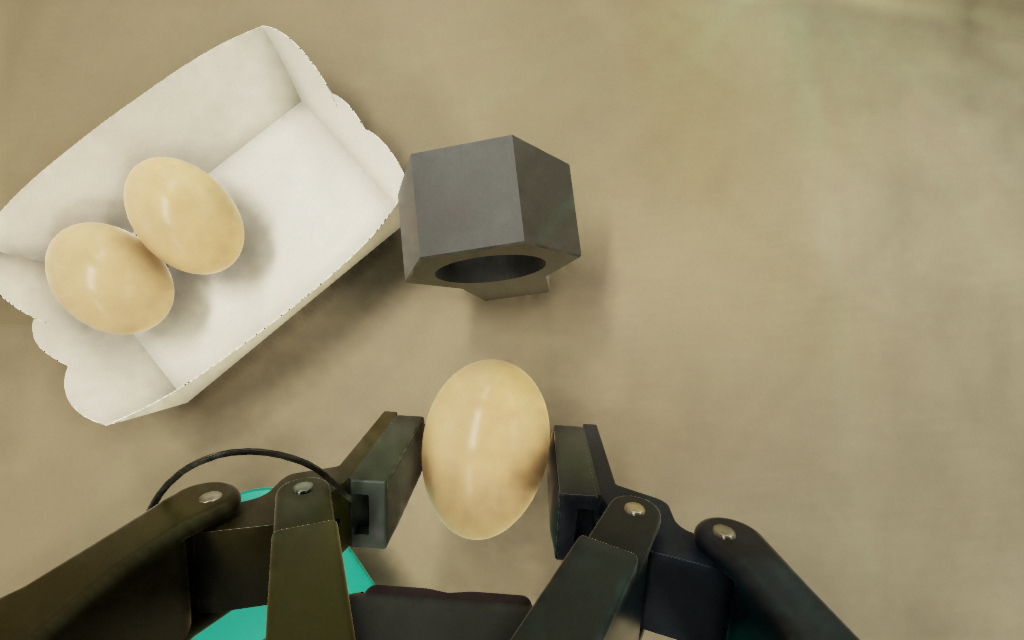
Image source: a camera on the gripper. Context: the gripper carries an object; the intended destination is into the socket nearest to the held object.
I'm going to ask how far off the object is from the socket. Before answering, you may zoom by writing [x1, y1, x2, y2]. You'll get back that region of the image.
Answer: [210, 170, 680, 640]
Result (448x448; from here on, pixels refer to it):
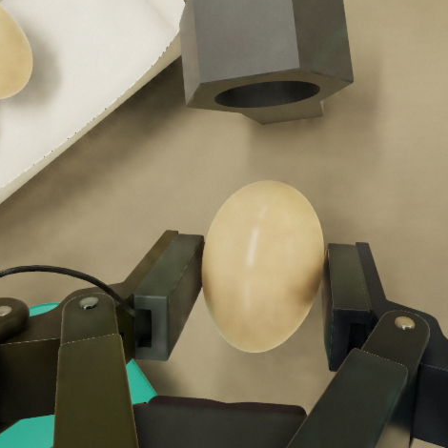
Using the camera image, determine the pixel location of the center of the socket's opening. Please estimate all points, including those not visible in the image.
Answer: (267, 95)
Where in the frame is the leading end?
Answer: (275, 181)
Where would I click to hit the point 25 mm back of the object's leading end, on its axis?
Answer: (264, 251)
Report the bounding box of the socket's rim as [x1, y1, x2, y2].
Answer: [214, 80, 320, 107]
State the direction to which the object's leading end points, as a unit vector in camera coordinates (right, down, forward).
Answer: [0.15, -0.99, -0.02]
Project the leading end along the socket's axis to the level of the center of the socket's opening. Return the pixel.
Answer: (265, 87)
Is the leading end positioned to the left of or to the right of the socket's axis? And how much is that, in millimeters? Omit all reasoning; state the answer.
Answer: 0.6 mm left
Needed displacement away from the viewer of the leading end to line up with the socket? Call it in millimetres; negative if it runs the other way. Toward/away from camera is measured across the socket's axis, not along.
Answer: +13.1
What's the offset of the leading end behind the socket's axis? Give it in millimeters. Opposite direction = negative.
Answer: -13.1
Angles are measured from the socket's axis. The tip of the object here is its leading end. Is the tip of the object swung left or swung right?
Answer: It's swung right.
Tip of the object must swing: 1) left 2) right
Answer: 1
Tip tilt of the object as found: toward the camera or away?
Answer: As found, the tip is tilted 9° toward the camera.
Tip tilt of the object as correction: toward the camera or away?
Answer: As correction, the tip should be tilted 9° away from the camera.
